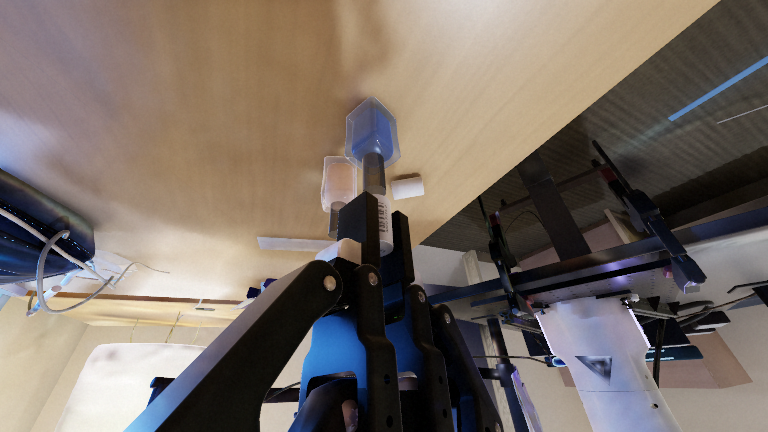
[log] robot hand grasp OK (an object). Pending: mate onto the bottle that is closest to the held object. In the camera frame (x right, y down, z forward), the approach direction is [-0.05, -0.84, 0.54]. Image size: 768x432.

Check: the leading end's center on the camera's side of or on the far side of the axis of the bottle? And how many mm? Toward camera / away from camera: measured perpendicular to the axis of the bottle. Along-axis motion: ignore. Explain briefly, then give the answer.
Leading end at (374, 204), bottle at (374, 192)
Gap along the axis ≈ 7.8 mm
Pushed straight on, it lands at (374, 192)
Its miss has a component of 0.2 px away from the camera
Scale that way ≈ 1.12 px/mm
Offset = 0.2 / 1.12 = 0.2 mm
So: 0.2 mm to the far side
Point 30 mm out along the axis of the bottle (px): (376, 241)
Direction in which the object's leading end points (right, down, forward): [-0.05, -0.80, 0.59]
